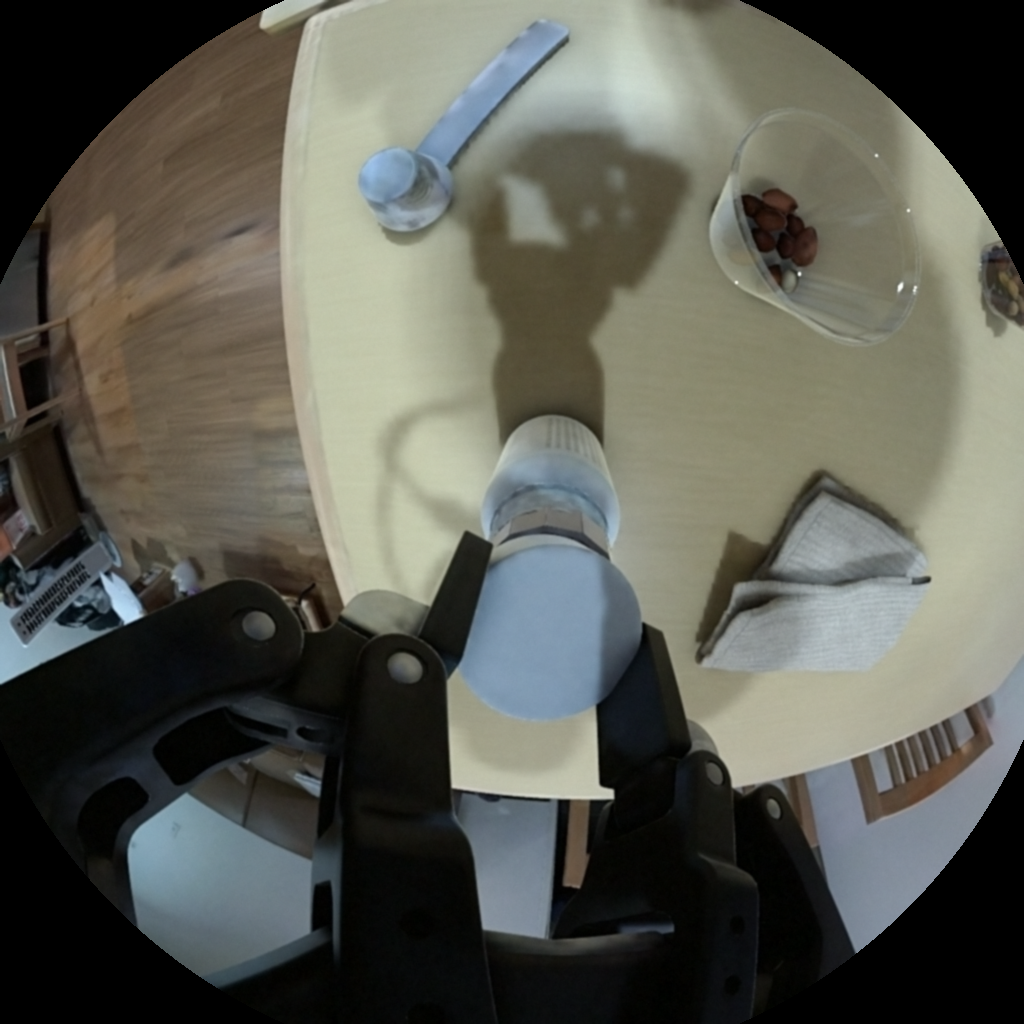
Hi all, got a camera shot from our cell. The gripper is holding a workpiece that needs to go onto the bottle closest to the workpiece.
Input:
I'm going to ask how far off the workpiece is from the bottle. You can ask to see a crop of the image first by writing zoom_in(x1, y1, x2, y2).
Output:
zoom_in(330, 430, 640, 740)
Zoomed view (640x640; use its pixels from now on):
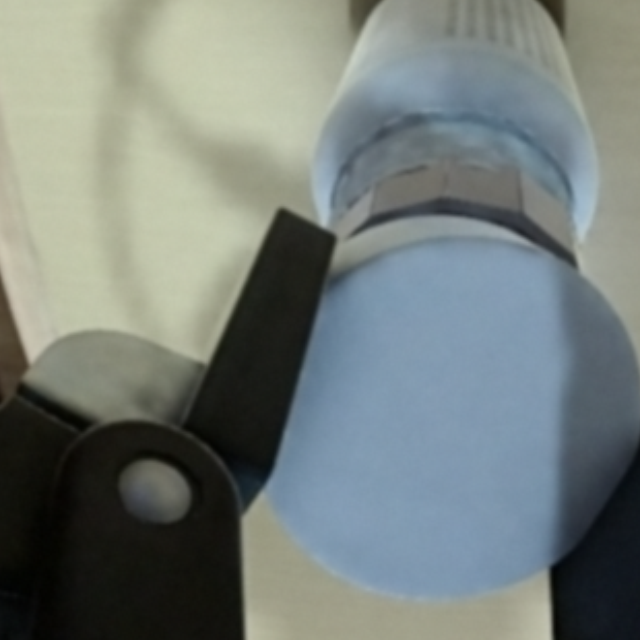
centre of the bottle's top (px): (451, 318)
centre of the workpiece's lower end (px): (433, 386)
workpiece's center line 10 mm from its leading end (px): (446, 414)
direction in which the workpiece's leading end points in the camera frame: [-0.09, -0.06, 0.99]
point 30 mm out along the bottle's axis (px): (441, 488)
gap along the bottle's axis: 11 mm
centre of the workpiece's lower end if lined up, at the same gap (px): (448, 374)
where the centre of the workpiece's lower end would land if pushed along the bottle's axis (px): (437, 331)
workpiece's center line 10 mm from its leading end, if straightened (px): (428, 444)

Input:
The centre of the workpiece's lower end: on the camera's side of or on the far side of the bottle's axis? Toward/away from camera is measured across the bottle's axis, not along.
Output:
far side

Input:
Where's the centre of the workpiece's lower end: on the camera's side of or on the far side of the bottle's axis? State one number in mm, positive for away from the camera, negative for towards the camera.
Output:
2

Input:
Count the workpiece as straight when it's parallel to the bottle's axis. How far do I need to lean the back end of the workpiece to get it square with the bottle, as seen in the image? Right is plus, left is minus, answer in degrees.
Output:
-11°

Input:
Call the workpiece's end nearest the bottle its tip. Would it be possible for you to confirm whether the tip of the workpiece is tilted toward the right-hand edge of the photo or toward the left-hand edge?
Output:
It is tilted toward the left-hand edge.

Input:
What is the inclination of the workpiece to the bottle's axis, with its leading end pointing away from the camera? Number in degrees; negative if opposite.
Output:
25

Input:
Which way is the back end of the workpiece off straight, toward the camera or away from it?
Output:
Toward the camera, by 25°.
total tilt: 27 degrees
